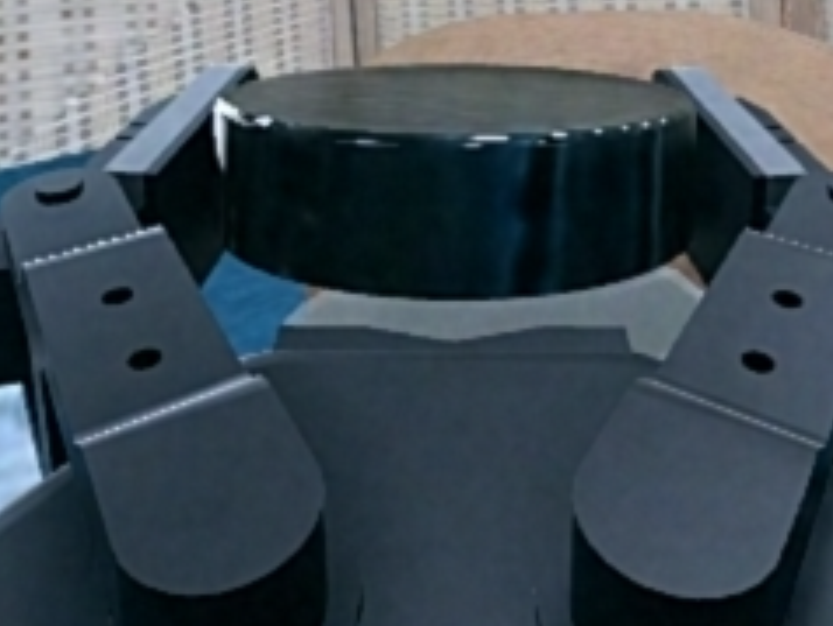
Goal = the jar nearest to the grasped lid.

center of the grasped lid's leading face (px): [454, 216]
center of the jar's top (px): [490, 306]
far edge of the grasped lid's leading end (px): [453, 163]
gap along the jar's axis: 11.8 mm
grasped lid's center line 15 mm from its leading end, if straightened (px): [445, 107]
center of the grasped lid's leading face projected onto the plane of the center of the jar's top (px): [462, 301]
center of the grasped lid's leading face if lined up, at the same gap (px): [483, 219]
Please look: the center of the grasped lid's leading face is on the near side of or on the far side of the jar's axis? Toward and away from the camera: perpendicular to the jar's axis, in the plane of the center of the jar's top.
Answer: far side
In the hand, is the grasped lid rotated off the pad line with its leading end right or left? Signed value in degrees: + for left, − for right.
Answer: 0
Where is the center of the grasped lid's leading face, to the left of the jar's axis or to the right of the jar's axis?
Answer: left
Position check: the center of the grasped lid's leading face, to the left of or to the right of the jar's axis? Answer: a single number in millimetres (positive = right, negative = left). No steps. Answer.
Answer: -3.8
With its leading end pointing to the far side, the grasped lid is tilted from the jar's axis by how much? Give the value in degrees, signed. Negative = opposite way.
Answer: 1
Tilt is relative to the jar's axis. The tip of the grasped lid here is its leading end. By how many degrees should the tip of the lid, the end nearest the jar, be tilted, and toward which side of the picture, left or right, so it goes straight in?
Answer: 5° to the right
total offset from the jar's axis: 4.8 mm
